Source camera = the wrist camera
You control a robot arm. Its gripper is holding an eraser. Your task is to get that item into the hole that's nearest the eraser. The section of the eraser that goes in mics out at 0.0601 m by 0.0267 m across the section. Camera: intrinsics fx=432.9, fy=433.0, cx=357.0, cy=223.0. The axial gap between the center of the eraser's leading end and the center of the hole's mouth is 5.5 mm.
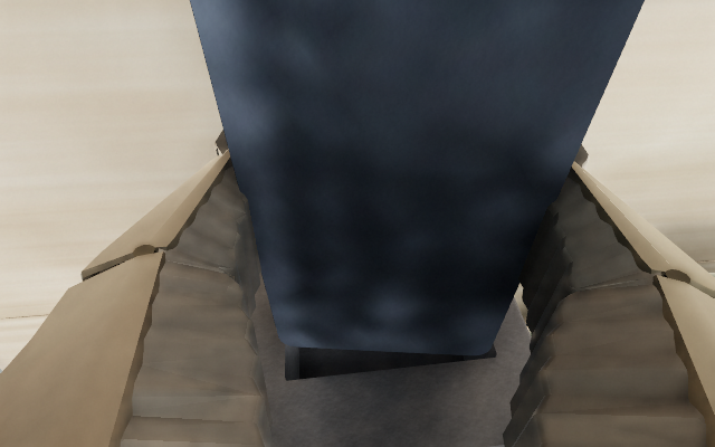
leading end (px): (384,313)
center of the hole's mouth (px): (385,325)
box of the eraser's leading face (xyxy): [284, 276, 485, 358]
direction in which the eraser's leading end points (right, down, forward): [0.00, 0.74, 0.67]
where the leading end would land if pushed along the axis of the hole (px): (383,323)
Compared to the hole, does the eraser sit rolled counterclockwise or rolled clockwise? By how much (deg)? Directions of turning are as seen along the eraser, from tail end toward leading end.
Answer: clockwise, 9°
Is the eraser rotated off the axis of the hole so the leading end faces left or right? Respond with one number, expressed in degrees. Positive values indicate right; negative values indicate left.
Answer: -1
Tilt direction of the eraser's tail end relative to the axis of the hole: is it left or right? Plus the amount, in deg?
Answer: right, 1°
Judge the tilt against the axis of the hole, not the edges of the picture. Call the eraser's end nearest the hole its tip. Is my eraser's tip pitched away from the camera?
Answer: No.
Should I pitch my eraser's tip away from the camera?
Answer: Yes.
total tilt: 5°
